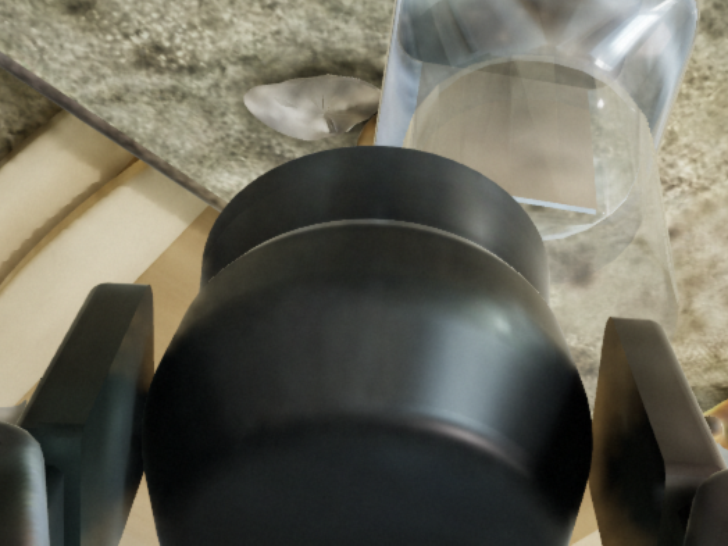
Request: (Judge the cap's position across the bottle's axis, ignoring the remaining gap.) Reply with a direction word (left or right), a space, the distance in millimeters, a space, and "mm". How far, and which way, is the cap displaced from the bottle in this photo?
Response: left 21.8 mm
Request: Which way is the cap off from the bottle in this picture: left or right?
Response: left
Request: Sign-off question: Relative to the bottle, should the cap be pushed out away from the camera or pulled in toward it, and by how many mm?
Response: Out away from the camera, 11.1 mm
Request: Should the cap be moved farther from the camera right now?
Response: Yes
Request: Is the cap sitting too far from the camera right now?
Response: No
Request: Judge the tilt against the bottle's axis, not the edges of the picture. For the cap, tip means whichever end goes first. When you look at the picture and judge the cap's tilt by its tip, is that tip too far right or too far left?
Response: The tip is too far left.
